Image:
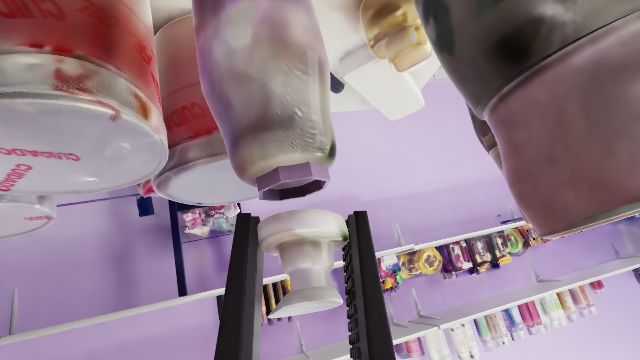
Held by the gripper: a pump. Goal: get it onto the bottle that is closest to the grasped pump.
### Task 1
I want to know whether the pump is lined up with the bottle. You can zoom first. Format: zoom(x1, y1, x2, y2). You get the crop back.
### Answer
zoom(200, 90, 420, 310)
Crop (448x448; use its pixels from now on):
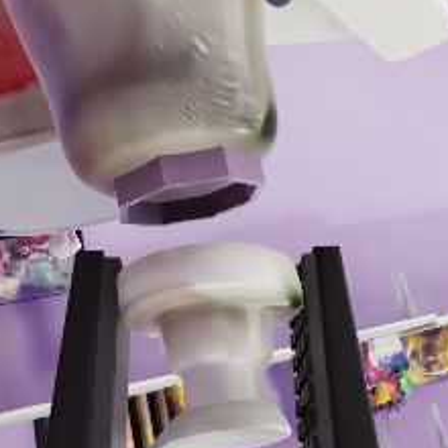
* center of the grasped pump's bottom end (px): (207, 274)
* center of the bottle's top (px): (191, 204)
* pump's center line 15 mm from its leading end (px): (213, 360)
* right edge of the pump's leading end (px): (295, 265)
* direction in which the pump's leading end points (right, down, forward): [-0.09, -0.89, 0.45]
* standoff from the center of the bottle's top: 1.13 cm
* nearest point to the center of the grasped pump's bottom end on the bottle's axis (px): (204, 268)
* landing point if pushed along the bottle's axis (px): (194, 213)
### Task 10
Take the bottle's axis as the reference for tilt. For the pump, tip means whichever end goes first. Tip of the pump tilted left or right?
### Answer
Right
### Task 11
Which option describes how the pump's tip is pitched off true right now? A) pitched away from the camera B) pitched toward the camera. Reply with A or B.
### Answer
A
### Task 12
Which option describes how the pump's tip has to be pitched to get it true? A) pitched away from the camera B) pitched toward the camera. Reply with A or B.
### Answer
B
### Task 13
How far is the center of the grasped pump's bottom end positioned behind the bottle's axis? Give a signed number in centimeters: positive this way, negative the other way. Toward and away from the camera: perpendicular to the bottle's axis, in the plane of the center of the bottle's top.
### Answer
0.61
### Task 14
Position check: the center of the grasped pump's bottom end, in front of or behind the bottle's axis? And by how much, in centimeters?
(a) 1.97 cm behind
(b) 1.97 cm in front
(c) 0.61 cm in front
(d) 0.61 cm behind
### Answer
d
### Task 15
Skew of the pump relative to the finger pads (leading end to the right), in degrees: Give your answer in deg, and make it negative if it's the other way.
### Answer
-2.8
